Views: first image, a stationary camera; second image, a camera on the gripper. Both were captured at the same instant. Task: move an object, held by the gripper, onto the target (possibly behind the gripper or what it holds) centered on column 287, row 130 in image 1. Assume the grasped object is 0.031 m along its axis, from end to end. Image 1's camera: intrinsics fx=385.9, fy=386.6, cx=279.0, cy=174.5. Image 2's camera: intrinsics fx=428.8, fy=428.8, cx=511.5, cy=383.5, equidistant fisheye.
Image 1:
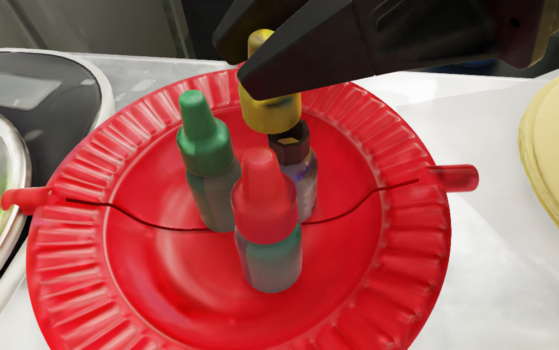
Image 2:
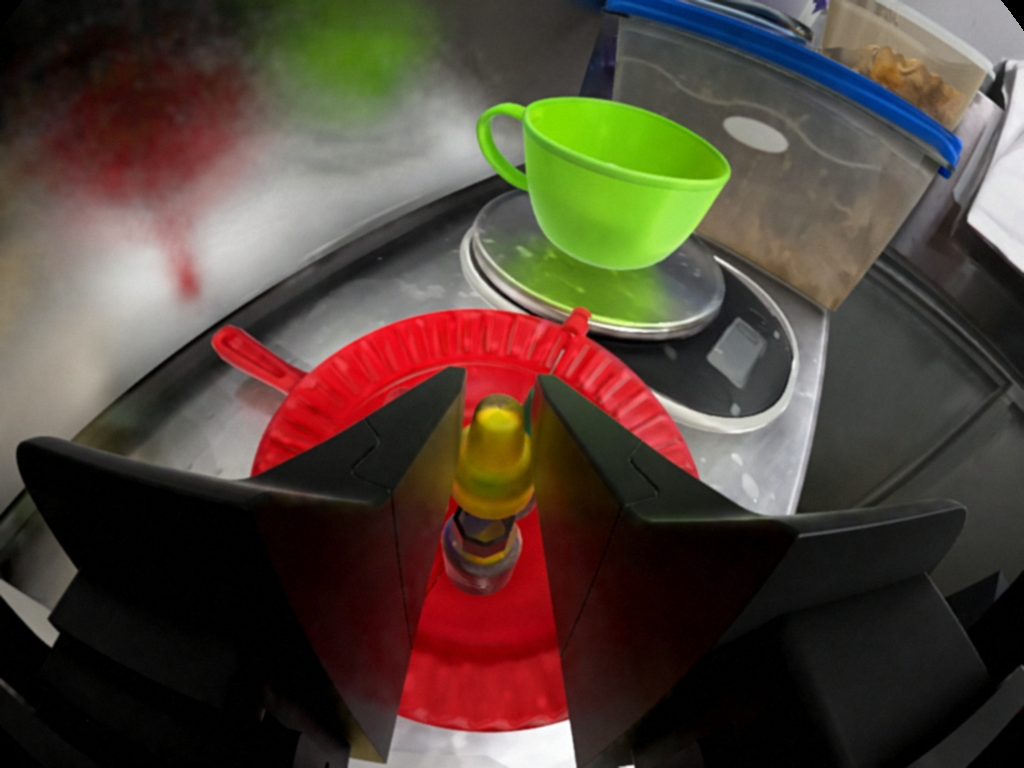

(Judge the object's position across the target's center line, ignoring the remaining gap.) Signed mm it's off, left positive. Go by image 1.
5.2 mm
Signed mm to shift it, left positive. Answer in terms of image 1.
-5.2 mm
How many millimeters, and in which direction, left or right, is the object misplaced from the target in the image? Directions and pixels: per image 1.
5.2 mm, left
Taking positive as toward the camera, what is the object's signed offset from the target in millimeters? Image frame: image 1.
+1.6 mm
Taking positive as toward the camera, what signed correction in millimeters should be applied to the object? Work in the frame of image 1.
-1.6 mm
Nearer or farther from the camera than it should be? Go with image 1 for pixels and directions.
nearer
